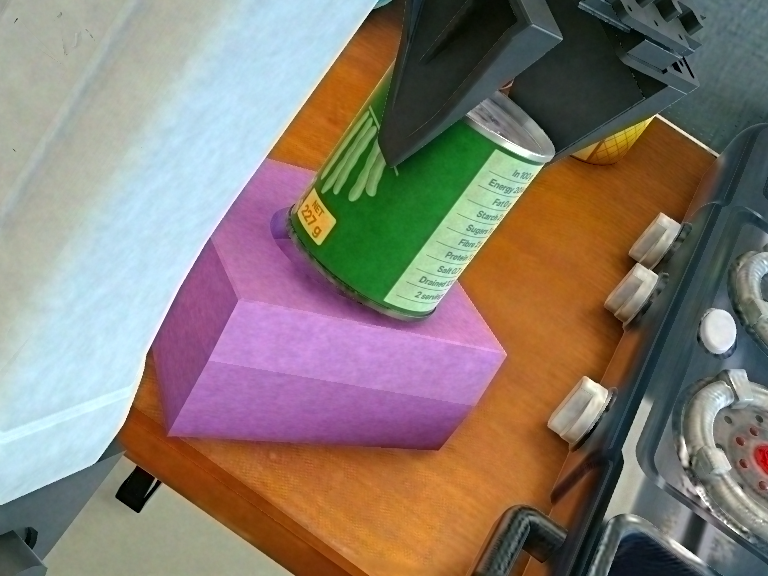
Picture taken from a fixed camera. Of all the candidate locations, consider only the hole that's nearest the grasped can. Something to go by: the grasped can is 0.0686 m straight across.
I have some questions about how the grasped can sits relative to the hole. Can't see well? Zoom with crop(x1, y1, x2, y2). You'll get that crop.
crop(160, 140, 560, 540)
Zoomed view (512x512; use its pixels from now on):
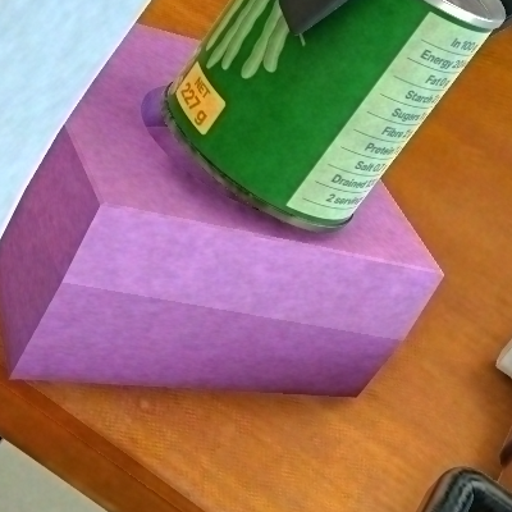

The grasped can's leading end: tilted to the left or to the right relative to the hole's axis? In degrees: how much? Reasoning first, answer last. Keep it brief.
Leading end at [255, 157]
50 mm back along its center line: [350, 27]
If it were straight, that would be at [331, 19]
The difference has a component of 20.7 px to the right
At about 3.44 px/mm, that's 20.7 / 3.44 = 6.0 mm
Its tail end leans asin(6.0 / 50) = 7° that way, so its leading end points to the left
=> Left, 7°

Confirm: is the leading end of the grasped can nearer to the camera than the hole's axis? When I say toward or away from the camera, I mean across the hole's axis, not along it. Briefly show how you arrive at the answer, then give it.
Leading end at [255, 157], hole at [245, 150]
Gap along the axis ≈ 5.8 mm
Pushed straight in, it lands at [247, 172]
Its miss has a component of 18.8 px nearer to the camera
Scale that way ≈ 1.34 px/mm
Offset = 18.8 / 1.34 = 14.0 mm
=> Yes

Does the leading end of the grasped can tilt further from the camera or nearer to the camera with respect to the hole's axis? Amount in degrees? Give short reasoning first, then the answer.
Leading end at [255, 157]
50 mm back along its center line: [350, 27]
If it were straight, that would be at [331, 19]
The difference has a component of 3.1 px further from the camera
At about 1.1 px/mm, that's 3.1 / 1.1 = 2.8 mm
Its tail end leans asin(2.8 / 50) = 3° that way, so its leading end points nearer to the camera
=> Nearer, 3°
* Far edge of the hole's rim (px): [266, 112]
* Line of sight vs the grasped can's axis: 69°
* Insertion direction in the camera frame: [-0.44, 0.79, 0.41]
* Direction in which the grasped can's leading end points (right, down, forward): [-0.56, 0.75, 0.36]
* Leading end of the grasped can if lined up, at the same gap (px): [253, 135]
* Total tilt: 8°
